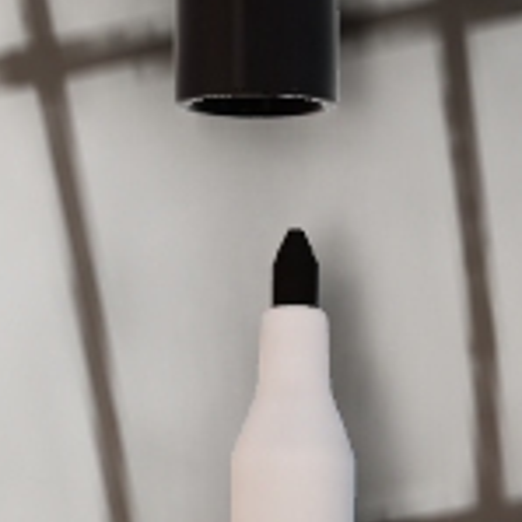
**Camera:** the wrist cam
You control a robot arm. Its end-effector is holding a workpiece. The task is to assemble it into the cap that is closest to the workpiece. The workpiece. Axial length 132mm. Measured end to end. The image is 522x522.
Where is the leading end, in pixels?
(295, 230)
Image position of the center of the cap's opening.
(256, 107)
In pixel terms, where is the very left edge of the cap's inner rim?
(190, 106)
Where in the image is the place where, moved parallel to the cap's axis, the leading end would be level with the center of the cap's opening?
(295, 99)
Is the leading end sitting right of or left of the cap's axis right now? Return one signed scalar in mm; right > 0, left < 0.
3.6
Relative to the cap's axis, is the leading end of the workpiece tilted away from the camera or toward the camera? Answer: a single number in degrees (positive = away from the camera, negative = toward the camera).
10
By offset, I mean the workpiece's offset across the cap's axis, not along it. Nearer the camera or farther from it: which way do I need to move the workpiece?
Farther from it.
